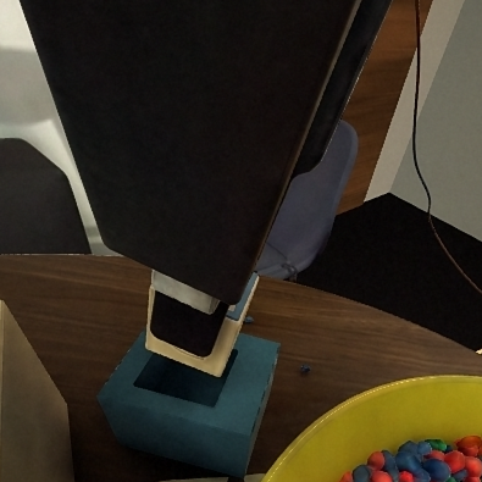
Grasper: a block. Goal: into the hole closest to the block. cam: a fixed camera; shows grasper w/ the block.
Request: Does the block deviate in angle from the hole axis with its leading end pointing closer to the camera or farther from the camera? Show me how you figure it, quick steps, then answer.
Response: If it were straight, the block would be seen about 47° from end-on
It's seen about 44° from end-on
Its top leans 47 - 44 = 3° closer to the camera, so its leading end points farther from the camera
Answer: farther
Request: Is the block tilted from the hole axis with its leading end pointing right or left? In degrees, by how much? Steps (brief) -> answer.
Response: Leading end at (196, 339)
10 mm back along its center line: (200, 321)
If it were straight, that would be at (195, 320)
The difference has a component of 5.3 px right
At about 2.64 px/mm, that's 5.3 / 2.64 = 2.0 mm
Its top leans asin(2.0 / 10) = 12° that way, so its leading end points left
Answer: 12 deg left
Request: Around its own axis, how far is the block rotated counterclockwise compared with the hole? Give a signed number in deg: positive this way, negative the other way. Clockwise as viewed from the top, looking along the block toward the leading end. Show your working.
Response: Across its leading end, its midline runs from (160, 324) to (230, 353)
Matched to the hole, that would run from (160, 324) to (230, 354)
So it's rolled about 2° counterclockwise
Answer: 2
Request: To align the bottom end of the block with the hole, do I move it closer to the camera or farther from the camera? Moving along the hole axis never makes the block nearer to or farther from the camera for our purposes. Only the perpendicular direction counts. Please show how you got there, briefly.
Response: Leading end at (196, 339), hole at (189, 366)
Gap along the axis ≈ 9.5 mm
Pushed straight in, it lands at (197, 355)
Its miss has a component of 11.0 px farther from the camera
Scale that way ≈ 1.73 px/mm
Offset = 11.0 / 1.73 = 6.4 mm
Answer: closer
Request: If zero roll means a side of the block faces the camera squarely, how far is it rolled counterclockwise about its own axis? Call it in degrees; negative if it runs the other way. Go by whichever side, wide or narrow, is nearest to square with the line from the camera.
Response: -9
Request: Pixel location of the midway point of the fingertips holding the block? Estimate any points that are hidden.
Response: (199, 314)
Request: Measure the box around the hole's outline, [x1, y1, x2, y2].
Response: [132, 331, 239, 408]
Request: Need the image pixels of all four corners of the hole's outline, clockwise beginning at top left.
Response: (167, 331), (239, 350), (214, 408), (132, 385)
